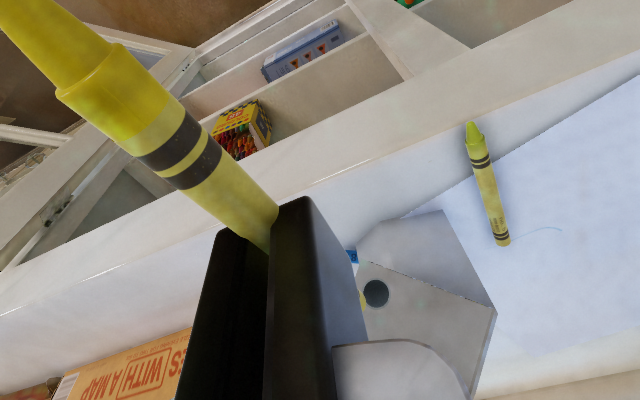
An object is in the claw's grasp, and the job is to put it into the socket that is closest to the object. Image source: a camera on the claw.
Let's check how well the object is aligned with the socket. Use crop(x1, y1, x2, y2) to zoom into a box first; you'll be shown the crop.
crop(310, 250, 410, 350)
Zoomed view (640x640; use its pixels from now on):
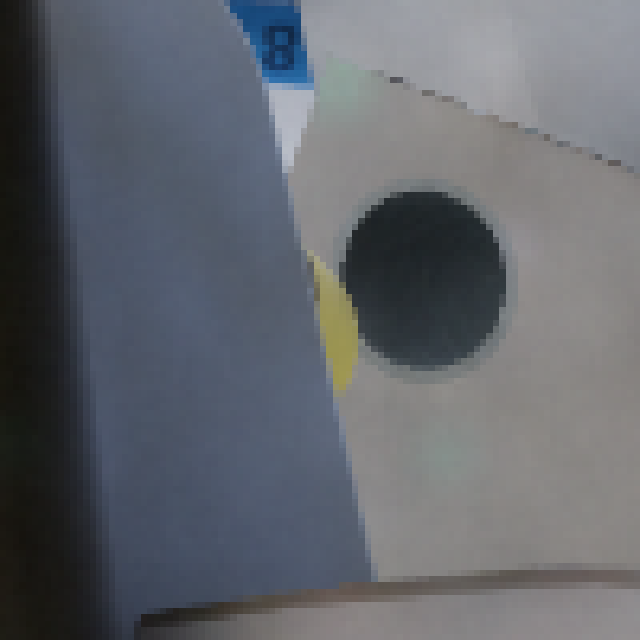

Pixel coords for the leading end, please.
(279, 343)

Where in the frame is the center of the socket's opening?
(421, 278)

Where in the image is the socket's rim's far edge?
(341, 264)

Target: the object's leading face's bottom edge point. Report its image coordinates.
(260, 432)

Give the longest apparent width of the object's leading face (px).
178 px

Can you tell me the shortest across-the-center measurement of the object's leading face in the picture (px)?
163 px

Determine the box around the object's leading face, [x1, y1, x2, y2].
[198, 257, 363, 434]

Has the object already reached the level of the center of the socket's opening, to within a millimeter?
no

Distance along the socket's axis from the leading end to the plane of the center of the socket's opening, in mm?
15.3 mm

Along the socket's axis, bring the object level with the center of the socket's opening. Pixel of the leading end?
(396, 359)

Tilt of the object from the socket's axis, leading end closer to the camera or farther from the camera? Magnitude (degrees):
Can't tell exactly from this view: probably between 1.0° closer and 27.0° farther. A closer look or another angle would help.

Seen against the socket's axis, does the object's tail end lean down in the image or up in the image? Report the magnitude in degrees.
Unclear from this view: probably between 21.0° up and 8.0° down. A closer look or another angle would help.

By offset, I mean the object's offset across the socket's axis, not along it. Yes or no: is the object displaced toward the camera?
No
